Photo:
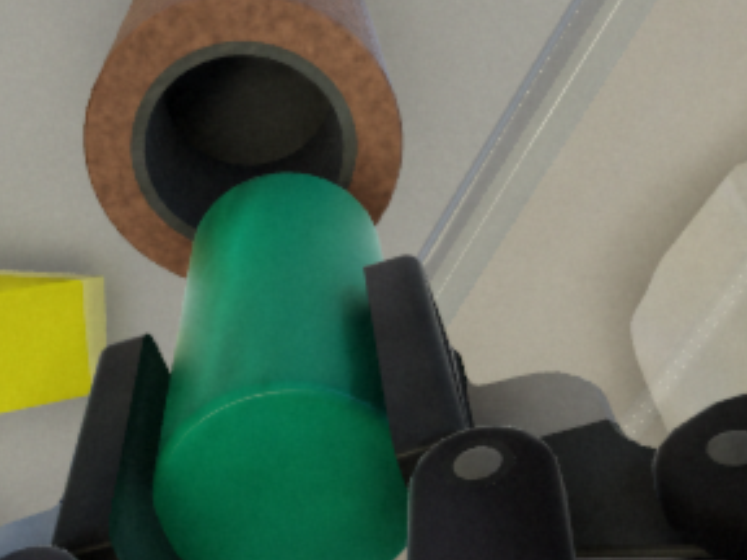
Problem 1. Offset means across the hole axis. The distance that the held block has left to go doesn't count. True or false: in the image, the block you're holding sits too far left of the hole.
False
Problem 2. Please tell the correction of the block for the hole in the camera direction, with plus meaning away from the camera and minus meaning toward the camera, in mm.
-14.2 mm
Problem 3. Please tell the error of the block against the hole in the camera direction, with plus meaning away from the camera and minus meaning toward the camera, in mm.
+14.2 mm
